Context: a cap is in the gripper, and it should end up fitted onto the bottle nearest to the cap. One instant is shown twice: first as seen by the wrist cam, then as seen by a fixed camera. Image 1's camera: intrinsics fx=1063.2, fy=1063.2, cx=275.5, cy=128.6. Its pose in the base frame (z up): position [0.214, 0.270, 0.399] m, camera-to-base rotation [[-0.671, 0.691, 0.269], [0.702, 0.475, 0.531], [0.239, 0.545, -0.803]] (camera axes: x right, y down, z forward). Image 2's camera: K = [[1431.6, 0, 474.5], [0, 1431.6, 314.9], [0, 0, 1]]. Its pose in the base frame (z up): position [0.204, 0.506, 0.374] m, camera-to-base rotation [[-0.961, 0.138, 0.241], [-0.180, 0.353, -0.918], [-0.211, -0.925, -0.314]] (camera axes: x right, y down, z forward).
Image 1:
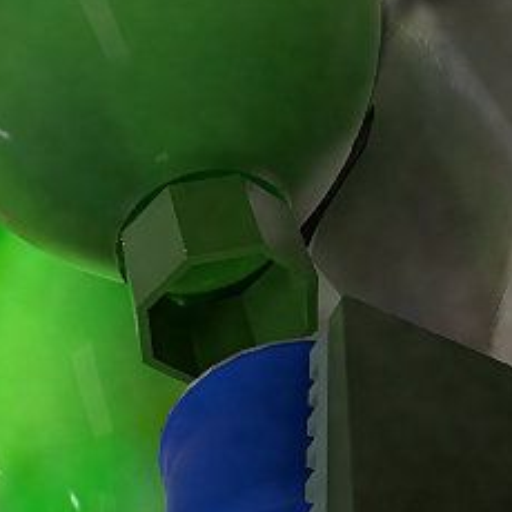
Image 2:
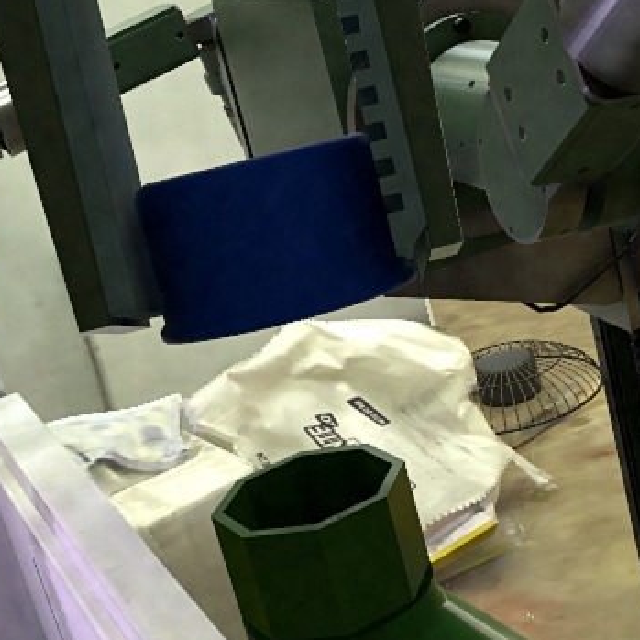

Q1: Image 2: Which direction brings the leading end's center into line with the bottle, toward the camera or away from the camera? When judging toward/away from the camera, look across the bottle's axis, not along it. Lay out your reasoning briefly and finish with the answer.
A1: Image 2: leading end at [291, 307], bottle at [308, 487]
Image 1: leading end at [303, 447], bottle at [229, 319]
Let g be the gap along the axis, d the offset away from image 2's camera, and s the offset to the right in image 2
s ≈ 3.9 mm
In image 2 it looks 21.5 mm out along the axis: 0.92 g + 0.4 d = 21.5
In image 1 it looks 3.7 mm across the axis (right is positive): -0.85 d + 0.52 s = 3.7
Solving: g = 24.2 mm, d = -2.0 mm
Final answer: Away
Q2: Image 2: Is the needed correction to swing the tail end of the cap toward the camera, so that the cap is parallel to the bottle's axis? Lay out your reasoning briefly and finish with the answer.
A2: If it were straight, the cap would be seen about 74° from end-on
It's seen about 84° from end-on
Its tail end leans 84 - 74 = 10° away from the camera, so its leading end points toward the camera
Final answer: Yes
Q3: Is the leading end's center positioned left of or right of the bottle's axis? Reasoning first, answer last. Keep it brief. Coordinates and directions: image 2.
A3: Leading end at [291, 307], bottle at [308, 487]
Gap along the axis ≈ 24.3 mm
Pushed straight on, it lands at [339, 485]
Its miss has a component of 31.3 px right
Scale that way ≈ 7.95 px/mm
Offset = 31.3 / 7.95 = 3.9 mm
Final answer: Right
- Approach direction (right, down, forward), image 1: [-0.24, -0.55, 0.80]
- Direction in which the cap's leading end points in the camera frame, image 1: [-0.08, -0.50, 0.86]
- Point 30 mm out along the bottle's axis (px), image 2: [246, 267]
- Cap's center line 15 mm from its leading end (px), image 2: [259, 186]
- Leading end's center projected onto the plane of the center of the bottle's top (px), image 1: [254, 298]
